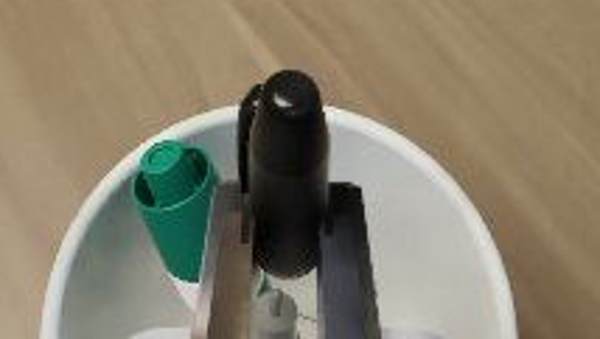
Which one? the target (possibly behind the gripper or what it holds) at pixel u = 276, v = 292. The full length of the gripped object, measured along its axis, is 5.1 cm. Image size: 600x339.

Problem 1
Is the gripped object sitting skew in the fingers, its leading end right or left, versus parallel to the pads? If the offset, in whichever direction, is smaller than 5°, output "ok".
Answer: ok
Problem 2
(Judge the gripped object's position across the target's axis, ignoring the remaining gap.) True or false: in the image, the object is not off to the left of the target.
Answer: True
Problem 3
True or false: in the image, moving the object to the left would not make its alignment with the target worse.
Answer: True
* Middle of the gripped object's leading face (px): (287,243)
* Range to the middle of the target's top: 16.8 cm
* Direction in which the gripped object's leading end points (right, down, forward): [-0.01, 0.63, 0.77]
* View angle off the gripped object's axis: 21°
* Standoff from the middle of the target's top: 25.9 mm
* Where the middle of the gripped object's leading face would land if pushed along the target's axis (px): (285,291)
